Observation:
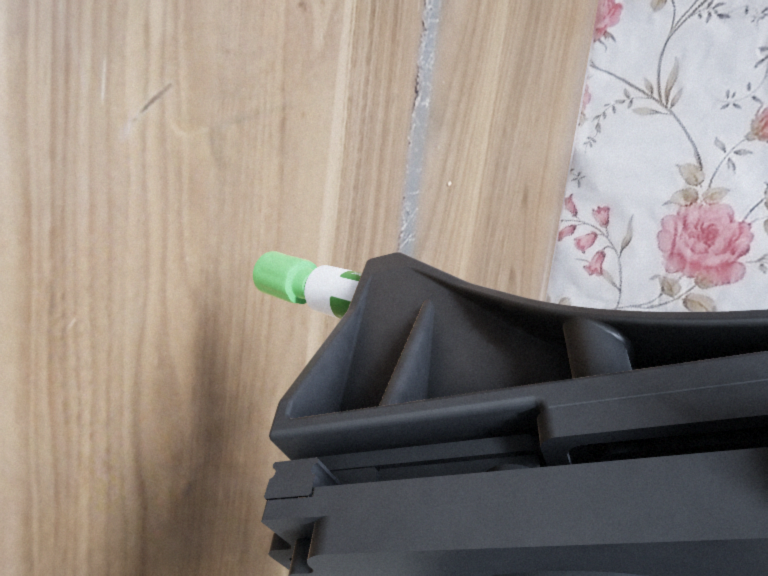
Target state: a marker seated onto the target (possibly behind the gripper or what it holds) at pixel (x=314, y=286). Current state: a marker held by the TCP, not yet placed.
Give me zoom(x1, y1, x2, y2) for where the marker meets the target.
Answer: zoom(250, 240, 350, 340)
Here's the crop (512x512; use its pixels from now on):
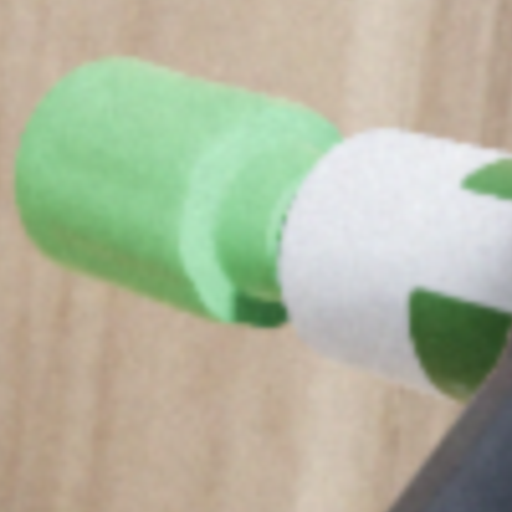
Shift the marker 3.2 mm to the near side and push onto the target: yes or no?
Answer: Yes. It's already straight, so go ahead.
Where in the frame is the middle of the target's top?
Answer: (331, 236)
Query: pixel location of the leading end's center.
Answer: (369, 247)
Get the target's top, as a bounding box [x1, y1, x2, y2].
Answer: [270, 161, 390, 310]
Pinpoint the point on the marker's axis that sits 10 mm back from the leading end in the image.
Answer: (464, 273)
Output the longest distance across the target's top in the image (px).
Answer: 151 px
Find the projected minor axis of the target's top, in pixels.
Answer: 115 px
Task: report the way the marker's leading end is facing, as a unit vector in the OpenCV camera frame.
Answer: [-0.73, -0.17, 0.66]
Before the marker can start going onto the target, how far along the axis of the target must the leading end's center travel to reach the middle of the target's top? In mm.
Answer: 0.6 mm
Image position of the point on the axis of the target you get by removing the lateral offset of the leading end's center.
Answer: (337, 237)
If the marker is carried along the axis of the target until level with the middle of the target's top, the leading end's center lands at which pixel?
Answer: (364, 245)
